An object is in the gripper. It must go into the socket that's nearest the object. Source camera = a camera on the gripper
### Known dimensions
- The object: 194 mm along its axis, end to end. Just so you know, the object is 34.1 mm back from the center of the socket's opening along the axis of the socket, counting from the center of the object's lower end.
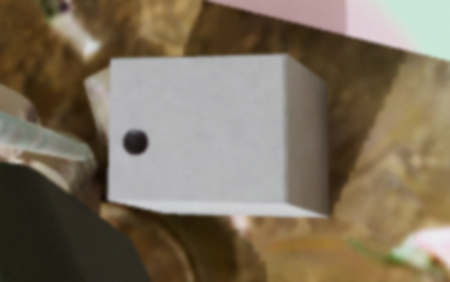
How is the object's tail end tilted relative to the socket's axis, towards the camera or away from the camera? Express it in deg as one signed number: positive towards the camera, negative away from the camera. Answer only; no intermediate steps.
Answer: 1

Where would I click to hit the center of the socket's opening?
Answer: x=135, y=141

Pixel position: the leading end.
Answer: x=81, y=152

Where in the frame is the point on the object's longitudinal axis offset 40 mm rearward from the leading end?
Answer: x=11, y=133

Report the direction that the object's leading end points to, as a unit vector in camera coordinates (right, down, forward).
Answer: [0.44, 0.21, 0.87]

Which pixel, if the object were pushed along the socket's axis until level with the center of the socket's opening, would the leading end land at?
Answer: x=133, y=167

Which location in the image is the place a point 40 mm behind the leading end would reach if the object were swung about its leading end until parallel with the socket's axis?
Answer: x=7, y=130

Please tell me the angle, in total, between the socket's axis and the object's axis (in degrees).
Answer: 1°
